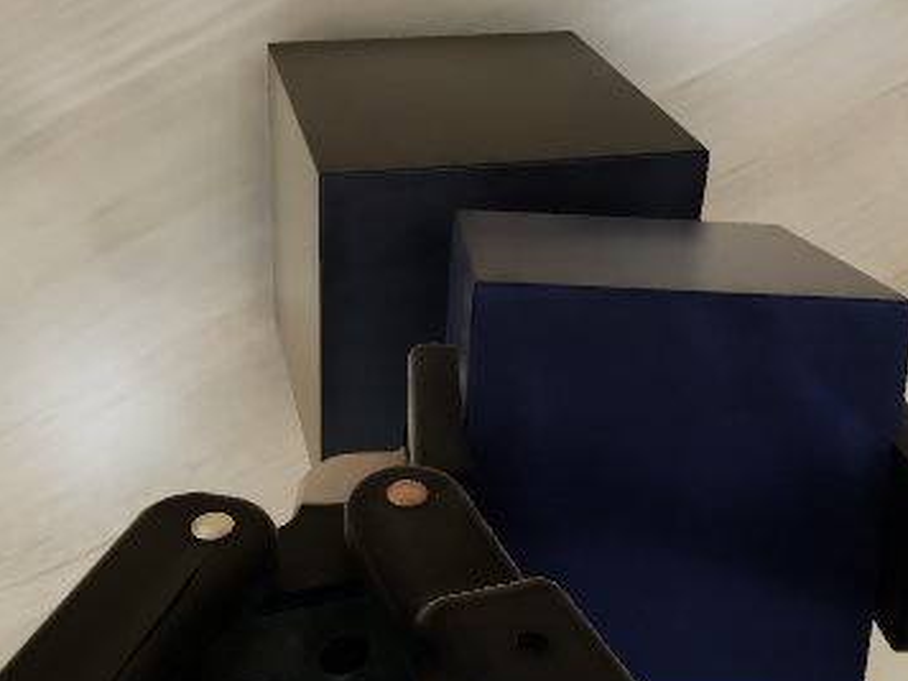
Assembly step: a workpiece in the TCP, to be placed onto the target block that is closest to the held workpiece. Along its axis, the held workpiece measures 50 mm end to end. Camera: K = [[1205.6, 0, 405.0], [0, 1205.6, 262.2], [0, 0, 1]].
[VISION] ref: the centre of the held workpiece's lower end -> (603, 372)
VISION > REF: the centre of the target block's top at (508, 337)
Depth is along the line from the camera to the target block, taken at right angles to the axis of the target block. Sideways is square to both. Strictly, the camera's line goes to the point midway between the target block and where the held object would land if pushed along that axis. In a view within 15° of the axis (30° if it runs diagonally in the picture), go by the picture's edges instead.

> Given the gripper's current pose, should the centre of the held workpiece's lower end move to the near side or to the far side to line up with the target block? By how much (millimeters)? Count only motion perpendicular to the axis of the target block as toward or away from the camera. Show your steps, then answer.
Leading end at (603, 372), target block at (508, 337)
Gap along the axis ≈ 22.6 mm
Pushed straight on, it lands at (556, 301)
Its miss has a component of 6.8 px to the near side
Scale that way ≈ 4.75 px/mm
Offset = 6.8 / 4.75 = 1.4 mm
Answer: 1.4 mm to the far side

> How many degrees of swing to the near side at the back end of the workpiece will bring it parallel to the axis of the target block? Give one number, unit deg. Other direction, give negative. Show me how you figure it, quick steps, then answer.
If it were straight, the workpiece would be seen about 39° from end-on
It's seen about 20° from end-on
Its back end leans 39 - 20 = 19° to the near side, so its leading end points to the far side
Answer: -19

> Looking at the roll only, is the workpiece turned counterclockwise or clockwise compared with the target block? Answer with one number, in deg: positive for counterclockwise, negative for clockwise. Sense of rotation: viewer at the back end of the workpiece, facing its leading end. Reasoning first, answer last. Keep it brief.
Across its leading end, its midline runs from (444, 365) to (762, 379)
Matched to the target block, that would run from (444, 373) to (763, 371)
So it's rolled about 3° clockwise
Answer: -3

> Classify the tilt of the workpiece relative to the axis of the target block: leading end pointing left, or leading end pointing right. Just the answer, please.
right

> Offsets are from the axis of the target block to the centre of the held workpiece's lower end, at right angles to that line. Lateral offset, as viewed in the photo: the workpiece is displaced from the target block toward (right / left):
Right

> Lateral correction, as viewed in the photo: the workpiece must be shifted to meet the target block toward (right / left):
Left

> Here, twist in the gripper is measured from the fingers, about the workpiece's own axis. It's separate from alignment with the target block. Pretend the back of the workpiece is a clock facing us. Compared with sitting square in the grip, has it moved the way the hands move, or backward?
It has moved the way the hands move, 2°.

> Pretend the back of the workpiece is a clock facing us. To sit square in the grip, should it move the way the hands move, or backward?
It should move backward, 2°.

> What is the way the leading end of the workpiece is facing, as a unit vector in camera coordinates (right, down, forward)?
[0.00, -0.21, 0.98]

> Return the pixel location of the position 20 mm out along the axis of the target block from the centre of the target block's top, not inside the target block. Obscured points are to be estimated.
(544, 402)
